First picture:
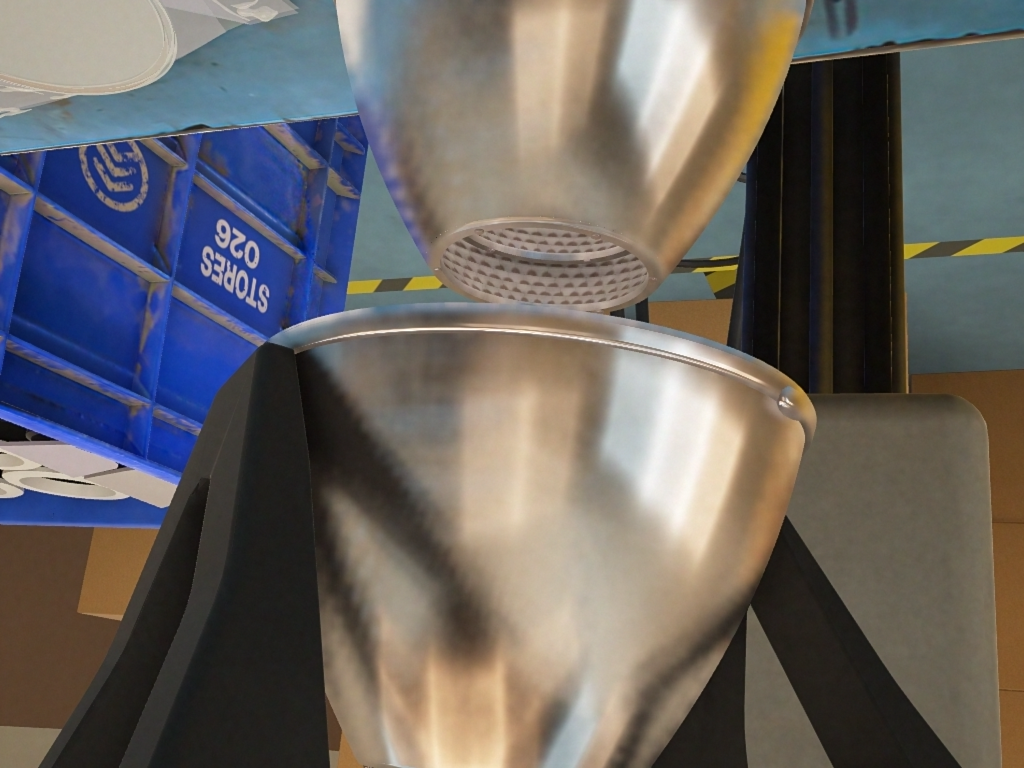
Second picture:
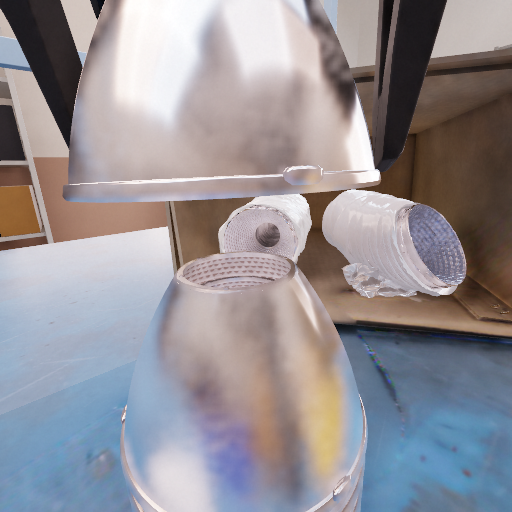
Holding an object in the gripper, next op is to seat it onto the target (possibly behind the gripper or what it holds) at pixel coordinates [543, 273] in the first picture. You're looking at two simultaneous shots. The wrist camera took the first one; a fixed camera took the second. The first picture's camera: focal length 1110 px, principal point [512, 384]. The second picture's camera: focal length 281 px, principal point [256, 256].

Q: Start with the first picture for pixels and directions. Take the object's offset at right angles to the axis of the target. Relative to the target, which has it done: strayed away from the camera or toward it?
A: toward
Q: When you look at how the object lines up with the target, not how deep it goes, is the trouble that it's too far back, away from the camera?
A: No
